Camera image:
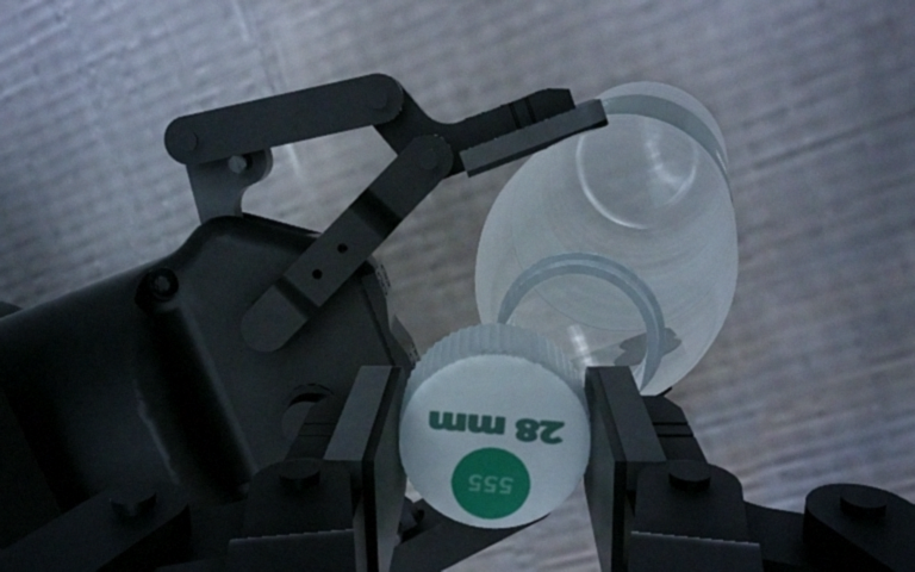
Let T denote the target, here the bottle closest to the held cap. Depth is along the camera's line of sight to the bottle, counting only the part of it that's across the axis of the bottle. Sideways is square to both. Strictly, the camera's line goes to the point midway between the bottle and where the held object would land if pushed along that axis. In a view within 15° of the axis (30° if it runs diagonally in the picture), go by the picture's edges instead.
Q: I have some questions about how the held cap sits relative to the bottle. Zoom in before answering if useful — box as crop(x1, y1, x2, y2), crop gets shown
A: crop(340, 152, 760, 572)
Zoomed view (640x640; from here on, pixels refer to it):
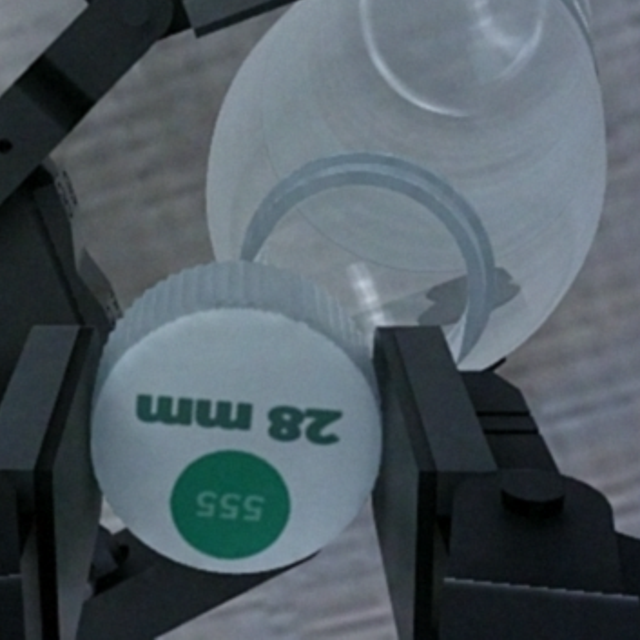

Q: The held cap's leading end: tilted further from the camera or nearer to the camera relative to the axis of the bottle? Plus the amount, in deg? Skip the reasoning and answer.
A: further, 5°

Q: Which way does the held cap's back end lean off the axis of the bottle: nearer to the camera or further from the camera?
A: nearer
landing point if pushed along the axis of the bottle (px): (255, 355)
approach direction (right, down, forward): [0.24, -0.27, 0.93]

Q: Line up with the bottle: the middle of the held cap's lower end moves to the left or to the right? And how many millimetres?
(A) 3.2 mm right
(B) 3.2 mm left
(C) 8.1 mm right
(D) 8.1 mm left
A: C

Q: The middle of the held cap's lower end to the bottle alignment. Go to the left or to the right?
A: right
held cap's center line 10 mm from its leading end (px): (236, 429)

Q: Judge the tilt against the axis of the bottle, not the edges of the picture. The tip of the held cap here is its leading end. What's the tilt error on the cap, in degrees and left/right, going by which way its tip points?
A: 11° left

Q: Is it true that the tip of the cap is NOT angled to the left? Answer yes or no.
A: no

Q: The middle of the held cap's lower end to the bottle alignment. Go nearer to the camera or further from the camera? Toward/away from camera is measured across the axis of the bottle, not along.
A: nearer

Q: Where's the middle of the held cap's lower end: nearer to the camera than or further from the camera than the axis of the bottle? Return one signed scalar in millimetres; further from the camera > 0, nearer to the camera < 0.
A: 8.7
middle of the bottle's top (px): (348, 322)
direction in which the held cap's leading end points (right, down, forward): [0.03, -0.26, 0.96]
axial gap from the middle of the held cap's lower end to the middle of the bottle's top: 11.3 mm
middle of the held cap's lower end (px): (235, 392)
